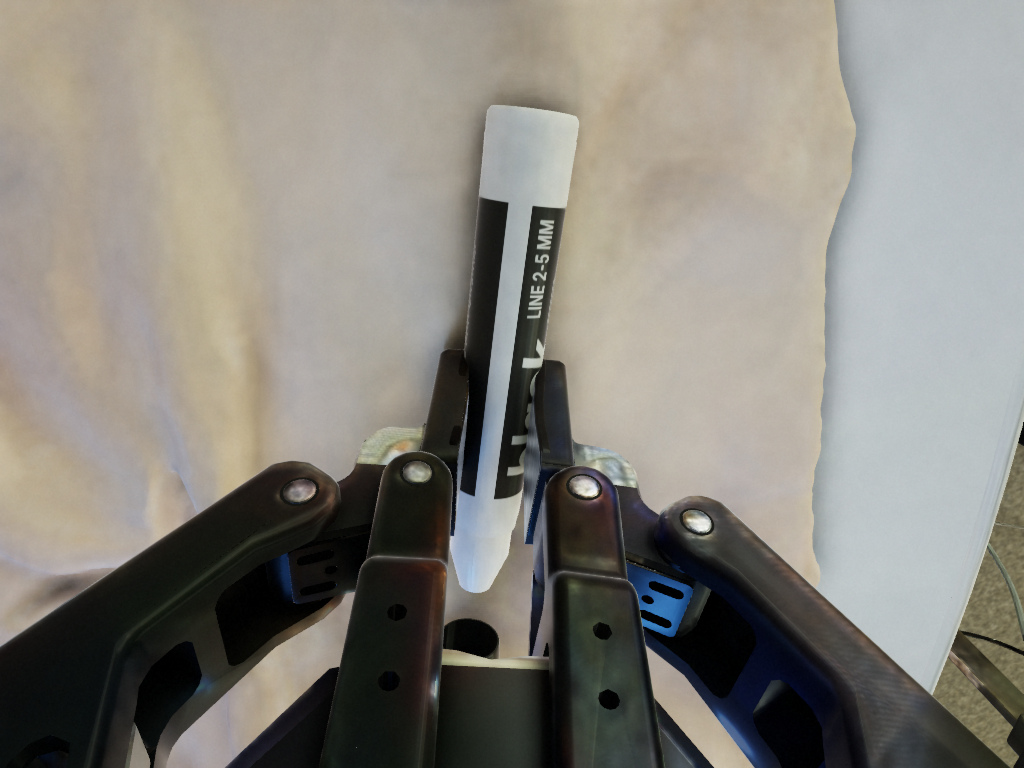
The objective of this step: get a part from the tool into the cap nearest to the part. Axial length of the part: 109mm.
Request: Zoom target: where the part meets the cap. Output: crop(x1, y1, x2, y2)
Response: crop(220, 400, 580, 760)
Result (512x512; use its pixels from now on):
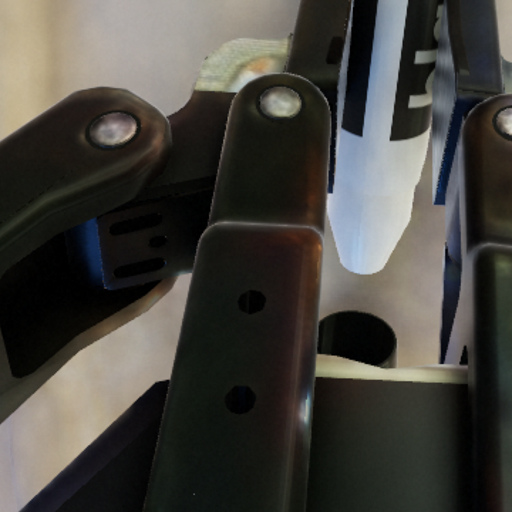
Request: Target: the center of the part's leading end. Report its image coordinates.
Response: (362, 259)
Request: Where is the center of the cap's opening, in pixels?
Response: (354, 339)
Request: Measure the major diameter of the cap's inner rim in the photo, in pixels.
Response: 82 px
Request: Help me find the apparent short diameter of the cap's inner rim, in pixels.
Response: 57 px
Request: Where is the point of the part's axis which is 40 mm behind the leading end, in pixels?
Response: (388, 52)
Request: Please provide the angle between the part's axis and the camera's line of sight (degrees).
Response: 53 degrees
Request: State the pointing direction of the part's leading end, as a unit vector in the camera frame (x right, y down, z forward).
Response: [-0.12, 0.94, 0.33]
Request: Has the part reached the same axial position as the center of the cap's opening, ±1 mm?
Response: No
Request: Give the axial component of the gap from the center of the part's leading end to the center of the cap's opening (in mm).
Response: 16 mm
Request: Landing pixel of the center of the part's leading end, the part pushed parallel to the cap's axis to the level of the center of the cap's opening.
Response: (354, 333)
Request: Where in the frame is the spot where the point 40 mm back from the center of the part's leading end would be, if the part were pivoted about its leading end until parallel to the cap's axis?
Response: (386, 50)
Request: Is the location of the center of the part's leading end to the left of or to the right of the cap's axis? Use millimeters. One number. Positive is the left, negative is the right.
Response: 0
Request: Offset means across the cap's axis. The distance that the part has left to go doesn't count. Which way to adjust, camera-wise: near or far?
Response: Near.
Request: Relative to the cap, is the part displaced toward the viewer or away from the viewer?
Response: Away from the viewer
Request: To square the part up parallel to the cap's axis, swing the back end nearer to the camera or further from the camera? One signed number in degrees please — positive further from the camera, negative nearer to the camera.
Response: 1
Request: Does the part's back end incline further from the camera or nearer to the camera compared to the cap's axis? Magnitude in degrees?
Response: Nearer, 1 degree
